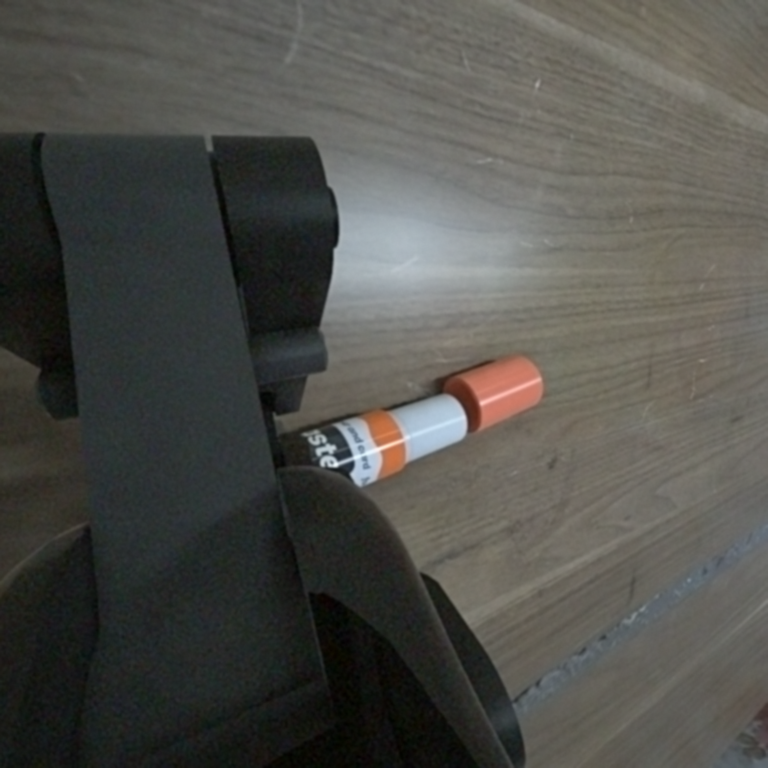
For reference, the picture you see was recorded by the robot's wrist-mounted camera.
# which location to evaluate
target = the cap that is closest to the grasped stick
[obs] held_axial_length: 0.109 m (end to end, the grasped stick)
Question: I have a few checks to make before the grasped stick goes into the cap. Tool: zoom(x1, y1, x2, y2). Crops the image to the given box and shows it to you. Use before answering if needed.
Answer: zoom(290, 290, 520, 520)
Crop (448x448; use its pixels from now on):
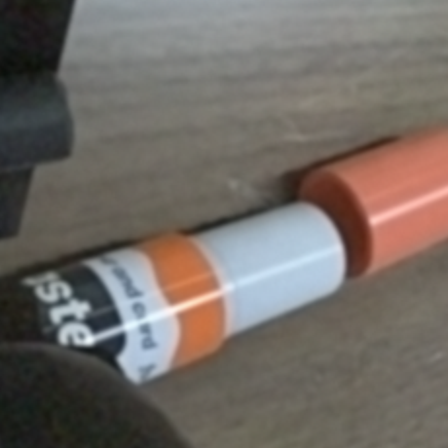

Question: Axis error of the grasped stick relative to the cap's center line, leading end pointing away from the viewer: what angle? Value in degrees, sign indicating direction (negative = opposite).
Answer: 7

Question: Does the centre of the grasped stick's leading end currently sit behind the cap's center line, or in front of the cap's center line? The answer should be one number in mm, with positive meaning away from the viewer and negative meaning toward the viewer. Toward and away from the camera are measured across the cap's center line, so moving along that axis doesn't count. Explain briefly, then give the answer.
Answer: Leading end at [310, 248], cap at [333, 225]
Gap along the axis ≈ 6.0 mm
Pushed straight in, it lands at [332, 239]
Its miss has a component of 6.3 px away from the viewer
Scale that way ≈ 2.55 px/mm
Offset = 6.3 / 2.55 = 2.5 mm
Answer: 2.5

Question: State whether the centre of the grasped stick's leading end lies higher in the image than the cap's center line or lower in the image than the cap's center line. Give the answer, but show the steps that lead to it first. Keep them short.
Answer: Leading end at [310, 248], cap at [333, 225]
Gap along the axis ≈ 6.0 mm
Pushed straight in, it lands at [332, 239]
Its miss has a component of 13.1 px toward the bottom of the picture
Scale that way ≈ 4.62 px/mm
Offset = 13.1 / 4.62 = 2.8 mm
Answer: lower

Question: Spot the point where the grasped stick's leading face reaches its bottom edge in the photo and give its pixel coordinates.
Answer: [328, 293]

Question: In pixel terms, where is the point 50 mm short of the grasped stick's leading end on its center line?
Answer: [107, 323]

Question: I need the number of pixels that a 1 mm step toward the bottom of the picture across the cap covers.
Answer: 4.6

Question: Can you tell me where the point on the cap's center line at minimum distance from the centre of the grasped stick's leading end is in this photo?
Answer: [311, 234]
